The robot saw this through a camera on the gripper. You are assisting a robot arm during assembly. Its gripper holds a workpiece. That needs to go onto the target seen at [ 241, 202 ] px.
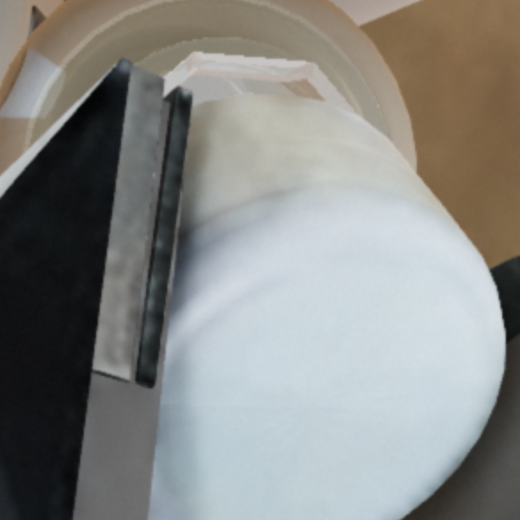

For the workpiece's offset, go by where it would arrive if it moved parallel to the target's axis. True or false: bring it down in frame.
False
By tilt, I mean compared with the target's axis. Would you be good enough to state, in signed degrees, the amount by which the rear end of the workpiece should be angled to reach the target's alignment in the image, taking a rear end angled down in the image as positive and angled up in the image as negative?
-24.9°
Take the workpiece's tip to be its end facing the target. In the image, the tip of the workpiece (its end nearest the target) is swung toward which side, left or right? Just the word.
left
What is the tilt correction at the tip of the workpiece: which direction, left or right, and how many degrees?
Right, 12.5°
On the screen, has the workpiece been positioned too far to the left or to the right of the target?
It has been positioned too far to the left.
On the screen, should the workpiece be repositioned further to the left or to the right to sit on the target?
It should be repositioned further to the right.
